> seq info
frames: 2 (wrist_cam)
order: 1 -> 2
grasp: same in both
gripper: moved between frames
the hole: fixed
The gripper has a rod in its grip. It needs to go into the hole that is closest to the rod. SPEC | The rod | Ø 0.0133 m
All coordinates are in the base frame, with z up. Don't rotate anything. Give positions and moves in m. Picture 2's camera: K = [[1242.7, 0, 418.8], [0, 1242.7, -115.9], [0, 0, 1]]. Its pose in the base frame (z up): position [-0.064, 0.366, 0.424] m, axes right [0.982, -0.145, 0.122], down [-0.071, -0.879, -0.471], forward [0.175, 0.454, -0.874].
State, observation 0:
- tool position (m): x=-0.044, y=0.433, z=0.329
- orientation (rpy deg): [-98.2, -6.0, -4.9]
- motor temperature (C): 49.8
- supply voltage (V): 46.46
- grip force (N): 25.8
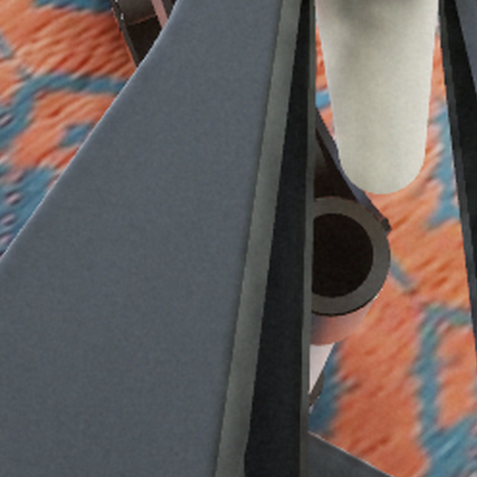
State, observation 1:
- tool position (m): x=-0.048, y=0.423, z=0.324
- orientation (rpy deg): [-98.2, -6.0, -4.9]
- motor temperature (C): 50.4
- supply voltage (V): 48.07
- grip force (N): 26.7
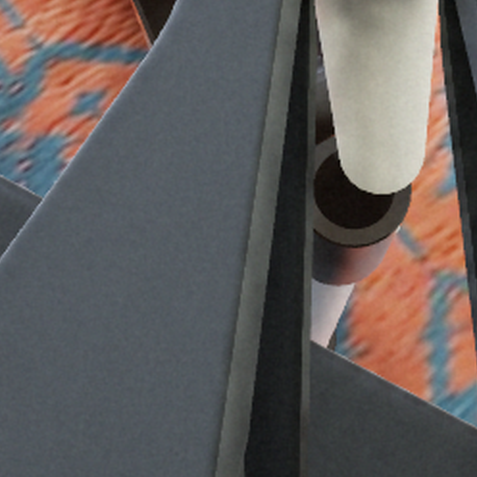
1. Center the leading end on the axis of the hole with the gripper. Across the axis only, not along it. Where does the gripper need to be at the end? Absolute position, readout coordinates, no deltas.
x=-0.051, y=0.422, z=0.324
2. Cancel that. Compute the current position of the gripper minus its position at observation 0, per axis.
x=-0.004, y=-0.010, z=-0.005
